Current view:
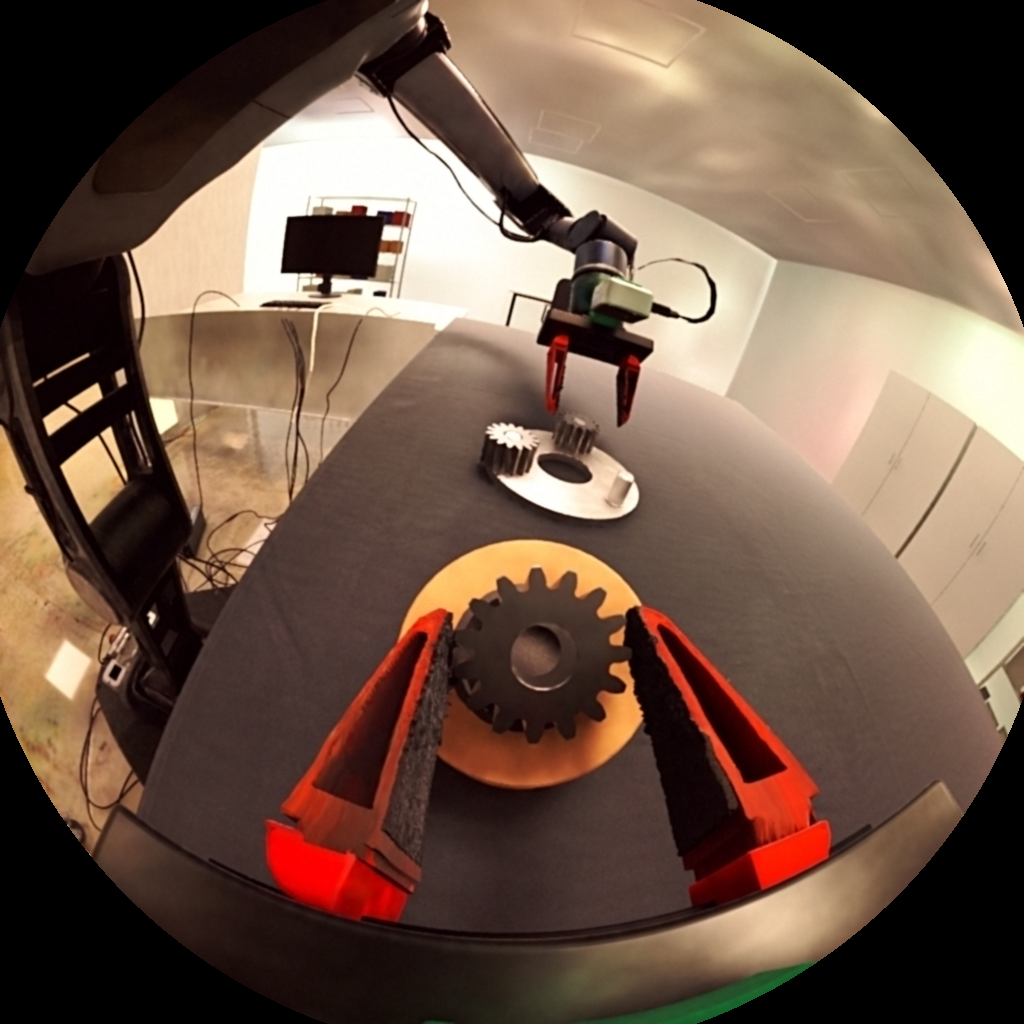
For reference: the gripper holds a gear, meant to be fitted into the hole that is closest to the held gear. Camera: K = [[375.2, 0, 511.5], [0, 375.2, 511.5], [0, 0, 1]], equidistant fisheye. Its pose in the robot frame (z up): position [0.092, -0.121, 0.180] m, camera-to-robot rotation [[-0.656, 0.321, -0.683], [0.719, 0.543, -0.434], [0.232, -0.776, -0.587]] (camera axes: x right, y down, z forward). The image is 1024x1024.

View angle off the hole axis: 13.9 degrees
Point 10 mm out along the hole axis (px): (524, 645)
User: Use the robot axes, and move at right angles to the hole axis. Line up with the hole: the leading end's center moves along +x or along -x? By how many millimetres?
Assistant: +x, 1.2 mm
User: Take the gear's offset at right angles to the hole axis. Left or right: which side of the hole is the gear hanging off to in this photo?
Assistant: right
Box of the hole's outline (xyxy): [457, 591, 593, 721]
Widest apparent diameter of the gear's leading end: 143 px
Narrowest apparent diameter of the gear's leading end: 139 px
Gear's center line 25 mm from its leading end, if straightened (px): (535, 623)
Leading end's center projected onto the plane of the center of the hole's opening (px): (535, 656)
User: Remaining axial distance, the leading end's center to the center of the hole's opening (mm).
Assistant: Unclear from nearly end-on: about 0 to 12 mm. A look from the side would help.
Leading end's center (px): (535, 650)
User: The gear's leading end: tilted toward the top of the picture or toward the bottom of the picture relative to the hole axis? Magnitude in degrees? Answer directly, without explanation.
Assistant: Up, 17.7 degrees
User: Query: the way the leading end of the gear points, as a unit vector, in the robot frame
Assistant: [-0.54, -0.26, -0.80]
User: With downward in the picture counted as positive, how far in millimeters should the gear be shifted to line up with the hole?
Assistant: -1.0 mm
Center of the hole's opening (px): (525, 654)
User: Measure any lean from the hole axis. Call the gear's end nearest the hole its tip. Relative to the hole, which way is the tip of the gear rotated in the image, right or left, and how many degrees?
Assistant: Left, 4.1 degrees
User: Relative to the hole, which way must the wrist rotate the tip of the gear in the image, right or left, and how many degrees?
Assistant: Right, 4.1 degrees
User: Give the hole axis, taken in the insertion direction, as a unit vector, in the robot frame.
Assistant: [-0.40, 0.00, -0.92]
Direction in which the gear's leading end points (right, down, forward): [-0.02, 0.31, 0.95]
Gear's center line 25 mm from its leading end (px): (544, 656)
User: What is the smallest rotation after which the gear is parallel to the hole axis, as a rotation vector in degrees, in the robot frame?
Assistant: [14, -10, -6]
